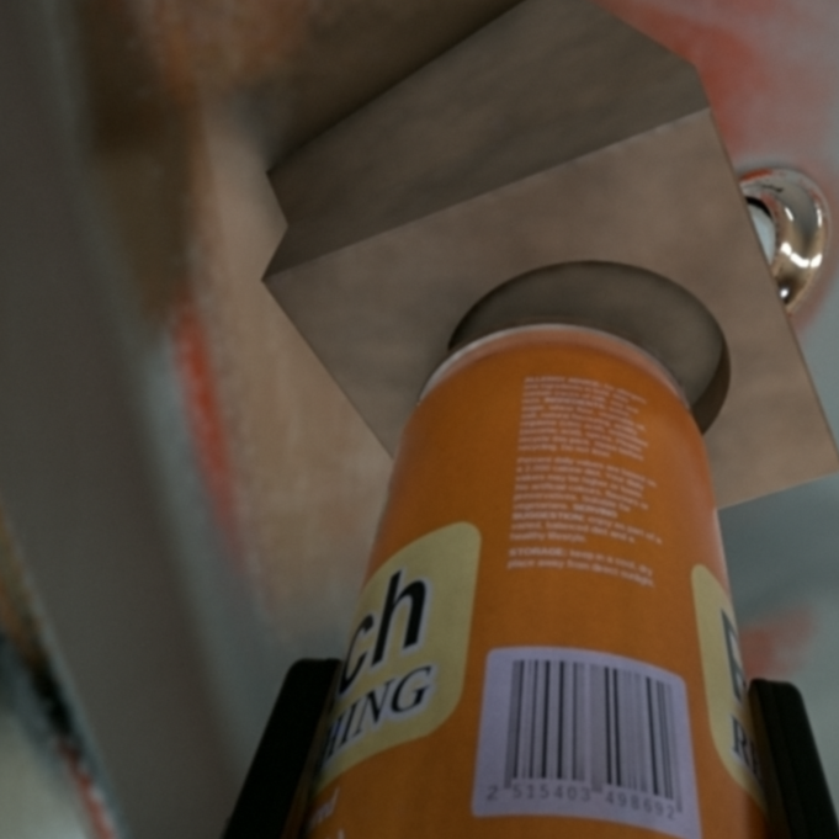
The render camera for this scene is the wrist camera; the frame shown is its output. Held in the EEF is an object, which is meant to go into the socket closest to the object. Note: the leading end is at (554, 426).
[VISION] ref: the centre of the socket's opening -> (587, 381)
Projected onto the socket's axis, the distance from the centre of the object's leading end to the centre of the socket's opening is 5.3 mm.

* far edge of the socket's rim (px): (588, 483)
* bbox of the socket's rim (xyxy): [442, 261, 731, 482]
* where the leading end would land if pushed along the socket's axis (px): (554, 407)
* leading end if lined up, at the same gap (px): (588, 399)

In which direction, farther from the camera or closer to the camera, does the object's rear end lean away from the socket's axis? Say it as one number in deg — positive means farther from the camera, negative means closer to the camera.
-1

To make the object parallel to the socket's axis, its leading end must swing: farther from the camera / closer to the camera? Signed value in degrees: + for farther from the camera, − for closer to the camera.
-1

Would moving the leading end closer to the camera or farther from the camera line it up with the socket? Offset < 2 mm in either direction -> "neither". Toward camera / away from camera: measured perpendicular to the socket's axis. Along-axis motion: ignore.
closer

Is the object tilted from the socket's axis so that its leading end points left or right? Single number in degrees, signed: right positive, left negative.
1
